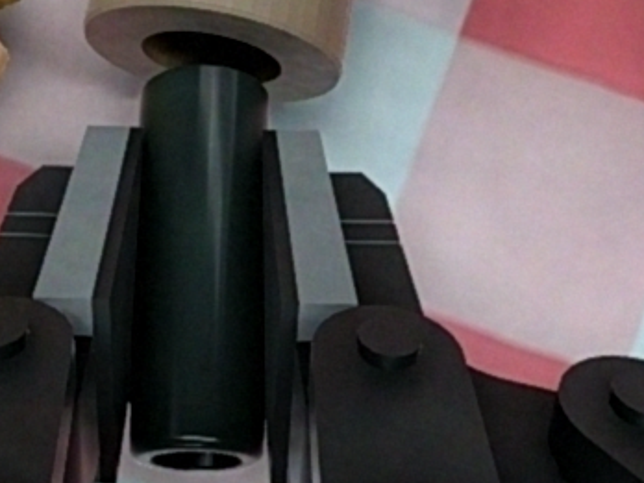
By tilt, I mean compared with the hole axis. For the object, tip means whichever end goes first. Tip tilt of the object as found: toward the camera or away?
As found, the tip is tilted 15.1° away from the camera.

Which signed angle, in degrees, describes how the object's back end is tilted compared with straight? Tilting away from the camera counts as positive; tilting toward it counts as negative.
-15.1°

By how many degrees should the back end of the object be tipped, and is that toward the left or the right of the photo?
8.2°, toward the left.
